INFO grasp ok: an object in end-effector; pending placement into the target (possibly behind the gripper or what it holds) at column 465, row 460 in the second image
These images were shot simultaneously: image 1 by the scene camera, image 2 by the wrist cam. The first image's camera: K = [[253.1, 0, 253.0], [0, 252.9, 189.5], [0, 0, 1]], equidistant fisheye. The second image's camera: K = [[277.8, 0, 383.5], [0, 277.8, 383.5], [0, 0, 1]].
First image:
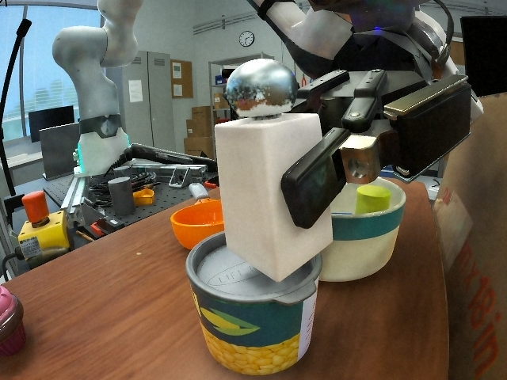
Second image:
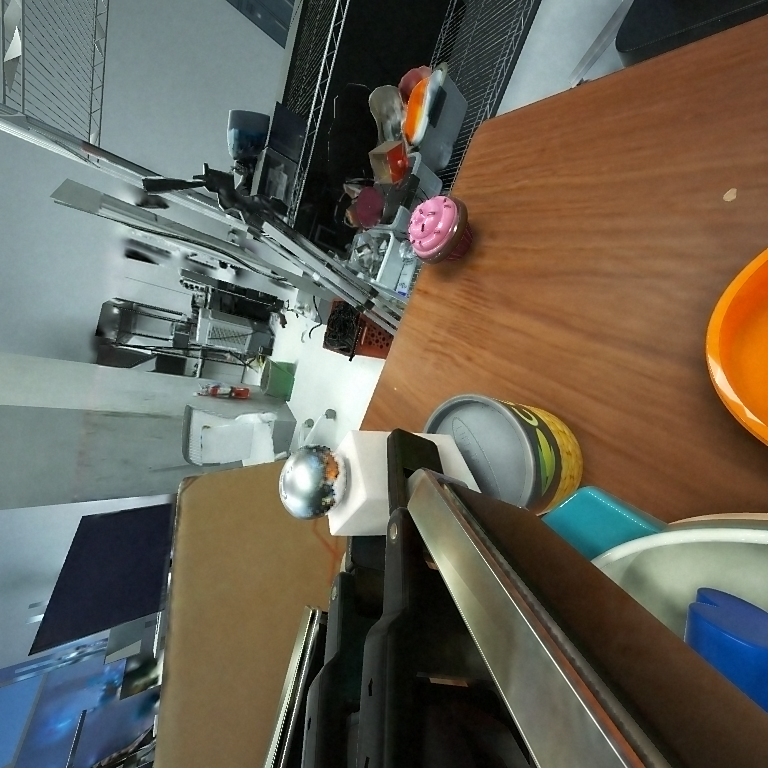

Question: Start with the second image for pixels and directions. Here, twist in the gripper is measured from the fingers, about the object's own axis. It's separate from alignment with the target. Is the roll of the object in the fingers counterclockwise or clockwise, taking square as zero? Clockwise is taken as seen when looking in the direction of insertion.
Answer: clockwise

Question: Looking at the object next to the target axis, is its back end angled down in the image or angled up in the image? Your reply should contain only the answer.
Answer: up

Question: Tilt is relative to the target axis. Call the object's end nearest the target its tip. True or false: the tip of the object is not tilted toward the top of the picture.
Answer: True

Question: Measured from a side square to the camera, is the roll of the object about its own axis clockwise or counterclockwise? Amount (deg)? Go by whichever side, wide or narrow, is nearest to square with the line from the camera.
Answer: counterclockwise, 31°

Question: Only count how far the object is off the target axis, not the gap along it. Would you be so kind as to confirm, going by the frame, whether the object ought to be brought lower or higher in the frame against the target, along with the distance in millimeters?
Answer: Higher, 10.6 mm

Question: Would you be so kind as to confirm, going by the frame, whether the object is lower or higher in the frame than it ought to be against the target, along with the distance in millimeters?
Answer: Lower, 10.6 mm

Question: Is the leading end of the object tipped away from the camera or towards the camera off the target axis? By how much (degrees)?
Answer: towards, 3°

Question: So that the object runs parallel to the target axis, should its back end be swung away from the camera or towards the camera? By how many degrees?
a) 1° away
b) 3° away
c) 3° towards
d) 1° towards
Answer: c

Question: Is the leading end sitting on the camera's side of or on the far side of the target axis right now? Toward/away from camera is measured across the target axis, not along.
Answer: far side

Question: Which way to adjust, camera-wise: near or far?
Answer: Near.
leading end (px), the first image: (279,246)
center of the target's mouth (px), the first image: (253,255)
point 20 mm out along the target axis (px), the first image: (251,217)
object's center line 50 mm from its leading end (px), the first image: (267,134)
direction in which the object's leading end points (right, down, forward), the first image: [0.13, 0.92, 0.37]
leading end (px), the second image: (444,484)
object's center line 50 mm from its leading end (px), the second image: (354,481)
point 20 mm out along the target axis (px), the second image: (437,461)
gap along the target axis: 8.0 mm
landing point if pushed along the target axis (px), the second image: (455,483)
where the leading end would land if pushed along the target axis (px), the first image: (279,261)

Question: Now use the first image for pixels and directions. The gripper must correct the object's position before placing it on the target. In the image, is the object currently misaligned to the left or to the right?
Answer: To the right

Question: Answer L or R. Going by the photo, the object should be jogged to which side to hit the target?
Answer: L

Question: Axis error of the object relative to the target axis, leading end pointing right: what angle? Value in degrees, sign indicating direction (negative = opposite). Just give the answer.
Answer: 5
